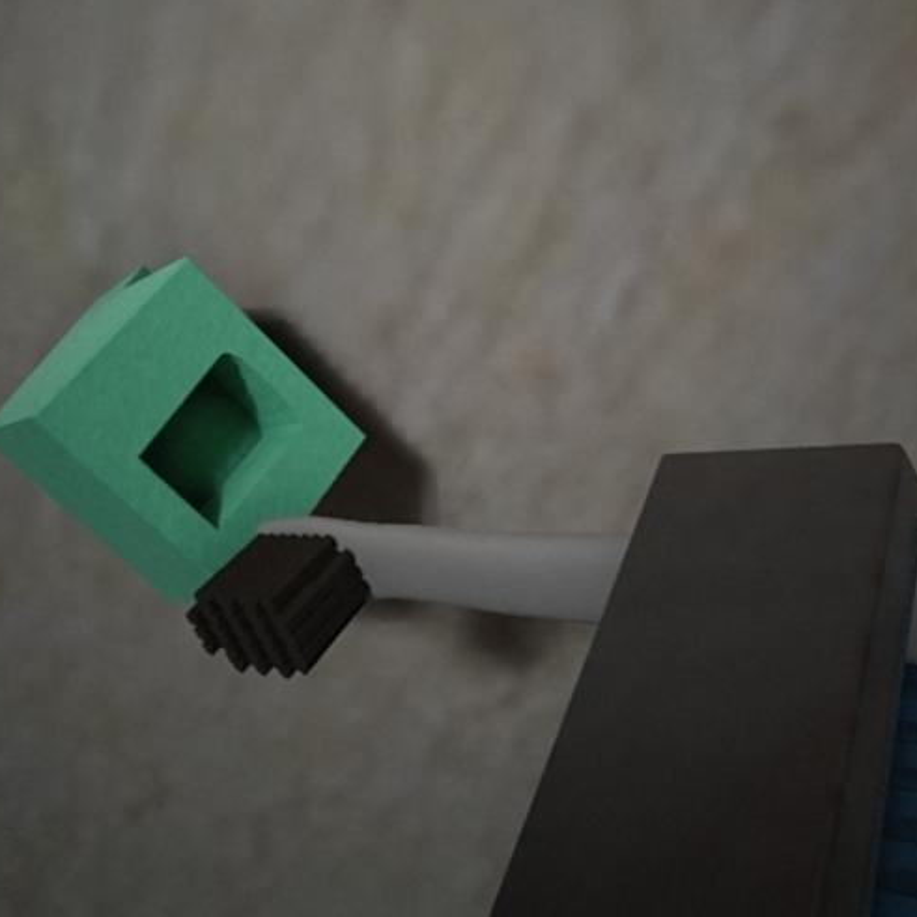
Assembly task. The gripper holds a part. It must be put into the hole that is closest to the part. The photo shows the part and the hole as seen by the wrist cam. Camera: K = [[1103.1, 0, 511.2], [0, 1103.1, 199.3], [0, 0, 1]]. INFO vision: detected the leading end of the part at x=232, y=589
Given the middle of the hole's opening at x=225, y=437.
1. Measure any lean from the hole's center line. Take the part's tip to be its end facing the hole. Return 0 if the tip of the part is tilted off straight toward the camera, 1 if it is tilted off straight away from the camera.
0

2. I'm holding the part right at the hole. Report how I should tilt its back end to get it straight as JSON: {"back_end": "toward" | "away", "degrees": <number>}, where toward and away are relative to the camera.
{"back_end": "toward", "degrees": 13.5}

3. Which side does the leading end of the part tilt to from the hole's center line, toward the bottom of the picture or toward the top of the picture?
Up

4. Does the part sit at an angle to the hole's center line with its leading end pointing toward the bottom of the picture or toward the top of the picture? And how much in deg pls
Up, 2.5 degrees

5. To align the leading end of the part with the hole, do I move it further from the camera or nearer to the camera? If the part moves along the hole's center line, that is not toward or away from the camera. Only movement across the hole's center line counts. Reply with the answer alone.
Further

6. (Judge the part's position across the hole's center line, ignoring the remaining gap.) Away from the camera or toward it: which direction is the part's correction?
Away from the camera.

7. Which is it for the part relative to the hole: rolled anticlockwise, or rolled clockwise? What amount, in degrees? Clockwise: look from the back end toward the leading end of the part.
Clockwise, 13.9 degrees

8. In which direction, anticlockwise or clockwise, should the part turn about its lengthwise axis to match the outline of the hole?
Anticlockwise

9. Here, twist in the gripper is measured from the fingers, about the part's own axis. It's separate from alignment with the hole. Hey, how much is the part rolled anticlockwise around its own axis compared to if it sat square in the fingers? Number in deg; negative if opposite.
-15.5
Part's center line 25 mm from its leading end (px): x=363, y=598
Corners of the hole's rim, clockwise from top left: x=229, y=344, x=307, y=421, x=221, y=534, x=133, y=454
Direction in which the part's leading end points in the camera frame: [-0.78, 0.17, 0.60]
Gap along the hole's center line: 10 mm
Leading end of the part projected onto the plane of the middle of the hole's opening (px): x=201, y=587
